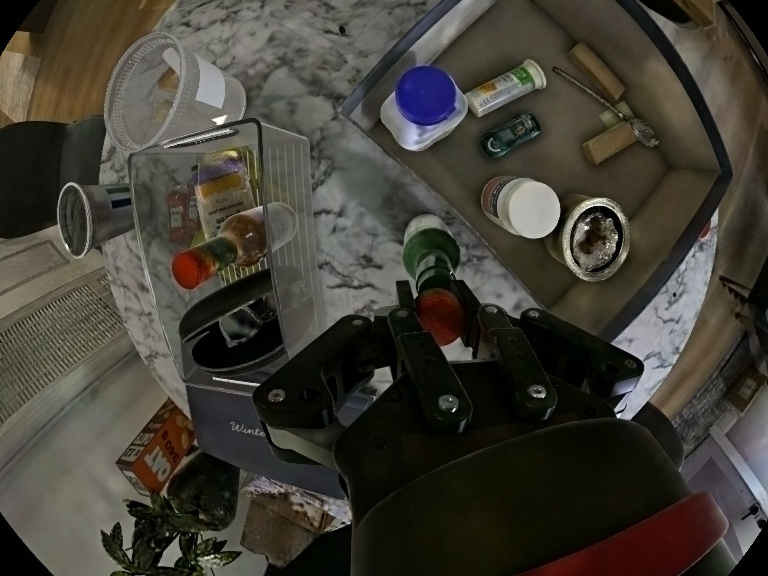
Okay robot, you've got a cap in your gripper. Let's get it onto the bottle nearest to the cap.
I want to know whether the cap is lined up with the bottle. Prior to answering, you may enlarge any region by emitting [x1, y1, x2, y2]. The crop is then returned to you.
[390, 230, 500, 340]
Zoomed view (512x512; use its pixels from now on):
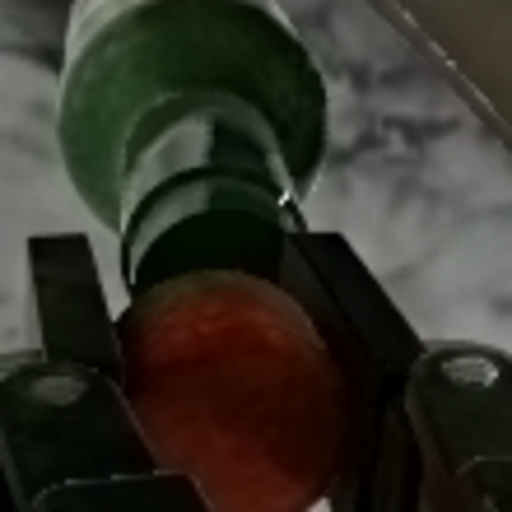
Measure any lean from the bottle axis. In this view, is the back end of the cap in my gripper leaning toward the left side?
No
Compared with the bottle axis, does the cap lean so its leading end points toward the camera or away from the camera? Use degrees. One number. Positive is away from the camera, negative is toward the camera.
-4
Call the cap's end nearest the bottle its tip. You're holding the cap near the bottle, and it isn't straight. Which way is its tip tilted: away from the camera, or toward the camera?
toward
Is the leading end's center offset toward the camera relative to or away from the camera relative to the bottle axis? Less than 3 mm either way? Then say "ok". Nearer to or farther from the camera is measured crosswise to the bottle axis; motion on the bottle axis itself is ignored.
ok
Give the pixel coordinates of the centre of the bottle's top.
(222, 296)
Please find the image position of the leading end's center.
(207, 376)
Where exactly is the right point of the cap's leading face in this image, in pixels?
(319, 351)
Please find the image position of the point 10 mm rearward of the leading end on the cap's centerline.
(225, 420)
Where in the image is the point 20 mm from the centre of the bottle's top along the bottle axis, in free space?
(234, 363)
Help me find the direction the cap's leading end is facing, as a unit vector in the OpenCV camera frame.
[-0.05, -0.39, 0.92]
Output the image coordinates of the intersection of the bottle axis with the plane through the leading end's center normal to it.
(234, 364)
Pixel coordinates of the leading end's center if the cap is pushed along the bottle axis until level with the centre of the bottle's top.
(198, 307)
